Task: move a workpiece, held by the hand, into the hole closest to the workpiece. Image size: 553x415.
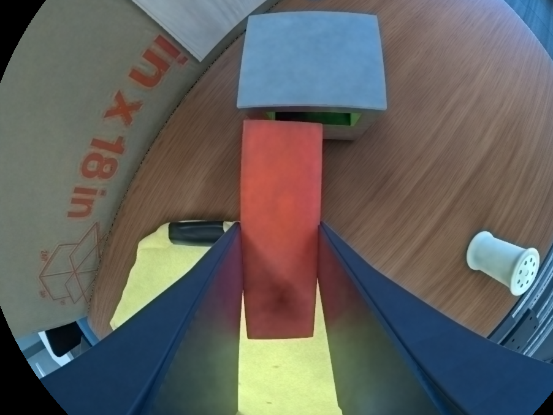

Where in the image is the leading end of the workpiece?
(282, 125)

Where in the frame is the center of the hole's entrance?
(312, 118)

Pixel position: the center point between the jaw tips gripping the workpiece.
(276, 227)

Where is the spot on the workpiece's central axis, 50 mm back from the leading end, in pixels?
(279, 255)

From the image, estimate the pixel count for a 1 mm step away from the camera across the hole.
0.7

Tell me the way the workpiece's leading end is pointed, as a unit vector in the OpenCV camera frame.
[0.03, -1.00, -0.06]

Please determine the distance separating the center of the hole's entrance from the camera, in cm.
8.9 cm

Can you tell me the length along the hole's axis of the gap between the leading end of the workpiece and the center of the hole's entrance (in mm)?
4 mm

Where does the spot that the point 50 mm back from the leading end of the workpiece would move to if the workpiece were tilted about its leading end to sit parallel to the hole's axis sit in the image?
(279, 255)

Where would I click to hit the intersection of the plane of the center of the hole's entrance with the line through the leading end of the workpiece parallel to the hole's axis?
(282, 115)

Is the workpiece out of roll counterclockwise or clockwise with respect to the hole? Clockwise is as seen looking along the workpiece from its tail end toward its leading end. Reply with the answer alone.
clockwise

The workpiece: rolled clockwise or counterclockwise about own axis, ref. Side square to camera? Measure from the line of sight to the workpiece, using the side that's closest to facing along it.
clockwise
